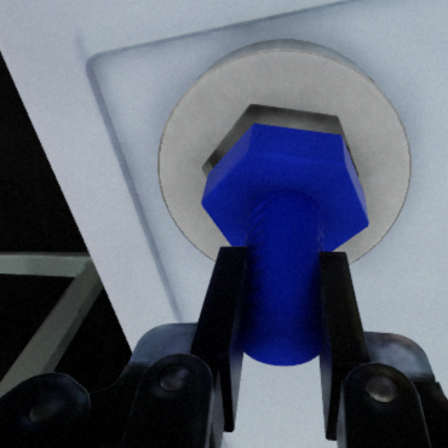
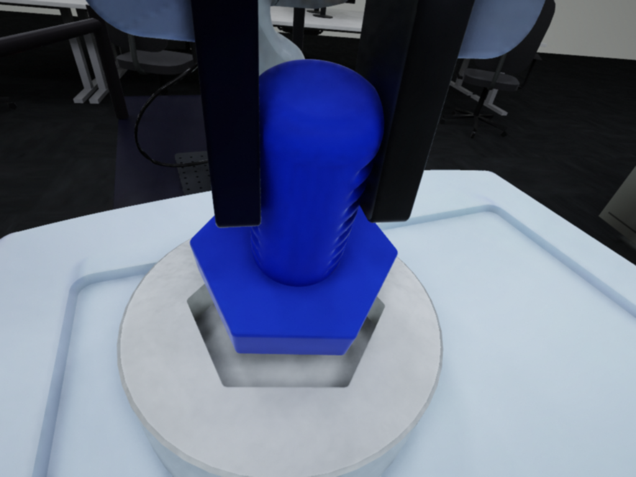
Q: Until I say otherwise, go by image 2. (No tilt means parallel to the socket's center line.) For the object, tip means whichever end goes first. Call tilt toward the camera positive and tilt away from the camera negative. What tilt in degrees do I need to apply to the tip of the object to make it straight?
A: +17°

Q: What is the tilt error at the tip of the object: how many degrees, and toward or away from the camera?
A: 17° away from the camera

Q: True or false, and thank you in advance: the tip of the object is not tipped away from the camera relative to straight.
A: False

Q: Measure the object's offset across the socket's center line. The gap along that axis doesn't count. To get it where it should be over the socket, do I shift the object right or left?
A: left

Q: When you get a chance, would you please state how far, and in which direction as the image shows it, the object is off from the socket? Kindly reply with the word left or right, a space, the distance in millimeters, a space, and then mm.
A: right 0.8 mm

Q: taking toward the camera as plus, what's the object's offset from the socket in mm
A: -2.9 mm
